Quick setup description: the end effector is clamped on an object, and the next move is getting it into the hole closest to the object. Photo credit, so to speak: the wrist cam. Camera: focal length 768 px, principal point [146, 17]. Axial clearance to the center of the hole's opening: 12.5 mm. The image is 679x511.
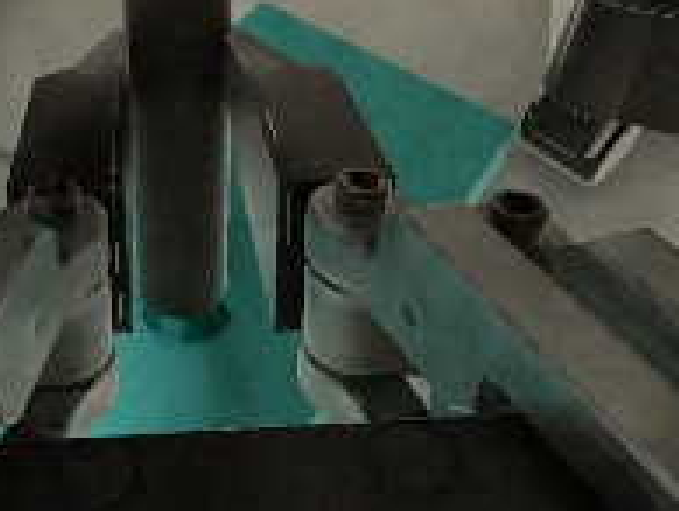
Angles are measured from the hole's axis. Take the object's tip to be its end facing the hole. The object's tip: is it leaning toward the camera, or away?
toward
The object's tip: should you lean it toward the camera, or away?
away
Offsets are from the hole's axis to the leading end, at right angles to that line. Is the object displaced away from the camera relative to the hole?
No
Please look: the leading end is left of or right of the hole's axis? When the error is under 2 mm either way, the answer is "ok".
ok
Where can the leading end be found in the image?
[181, 283]
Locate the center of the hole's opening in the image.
[185, 295]
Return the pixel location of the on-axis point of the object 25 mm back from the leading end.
[179, 189]
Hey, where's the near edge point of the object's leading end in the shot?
[181, 319]
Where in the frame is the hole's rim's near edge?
[186, 344]
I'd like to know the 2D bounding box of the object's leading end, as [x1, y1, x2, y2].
[136, 250, 226, 319]
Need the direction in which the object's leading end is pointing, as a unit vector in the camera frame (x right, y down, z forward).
[0.03, 0.89, 0.46]
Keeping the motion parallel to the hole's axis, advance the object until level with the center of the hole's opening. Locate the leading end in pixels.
[181, 313]
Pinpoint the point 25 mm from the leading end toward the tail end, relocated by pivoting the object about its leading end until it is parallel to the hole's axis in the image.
[179, 211]
